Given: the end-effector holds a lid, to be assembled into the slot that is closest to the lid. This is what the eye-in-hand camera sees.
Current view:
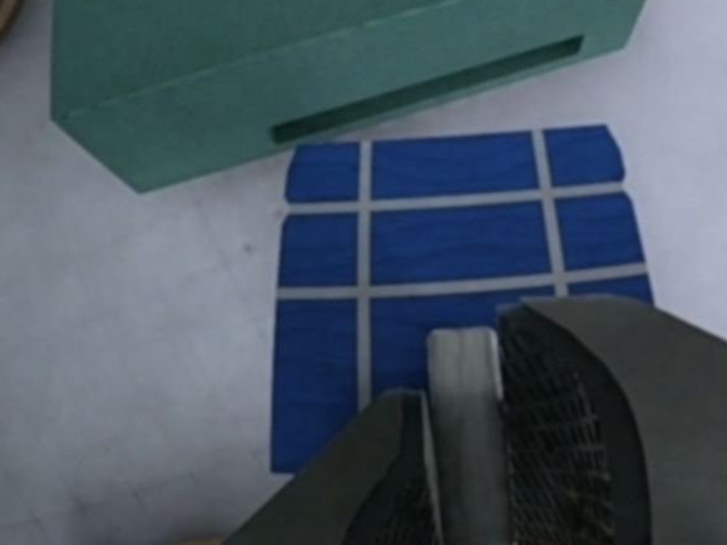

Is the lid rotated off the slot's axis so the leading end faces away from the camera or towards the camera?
Away
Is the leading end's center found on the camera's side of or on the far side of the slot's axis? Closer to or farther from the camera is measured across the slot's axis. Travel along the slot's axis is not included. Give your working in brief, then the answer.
Leading end at [451, 139], slot at [430, 89]
Gap along the axis ≈ 13.9 mm
Pushed straight in, it lands at [431, 85]
Its miss has a component of 3.9 px towards the camera
Scale that way ≈ 2.05 px/mm
Offset = 3.9 / 2.05 = 1.9 mm
Answer: Camera's side
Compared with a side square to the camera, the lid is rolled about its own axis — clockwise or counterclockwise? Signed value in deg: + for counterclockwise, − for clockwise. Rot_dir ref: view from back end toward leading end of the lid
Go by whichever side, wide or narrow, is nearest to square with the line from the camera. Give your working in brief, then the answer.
Across its leading end, its midline runs from [297, 148] to [607, 127]
Square to the camera, that would run from [296, 146] to [606, 129]
So it's rolled about 1° counterclockwise
Answer: 1
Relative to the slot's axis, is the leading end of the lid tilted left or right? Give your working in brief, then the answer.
Leading end at [451, 139]
50 mm back along its center line: [468, 374]
If it were straight, that would be at [540, 363]
The difference has a component of 68.4 px left
At about 5.48 px/mm, that's 68.4 / 5.48 = 12.5 mm
Its back end leans asin(12.5 / 50) = 14° that way, so its leading end points right
Answer: Right
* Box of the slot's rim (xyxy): [264, 33, 585, 145]
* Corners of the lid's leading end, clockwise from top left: [294, 143], [608, 122], [605, 132], [299, 153]
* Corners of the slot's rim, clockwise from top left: [264, 128], [585, 33], [578, 54], [274, 145]
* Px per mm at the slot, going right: 4.5
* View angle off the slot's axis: 63°
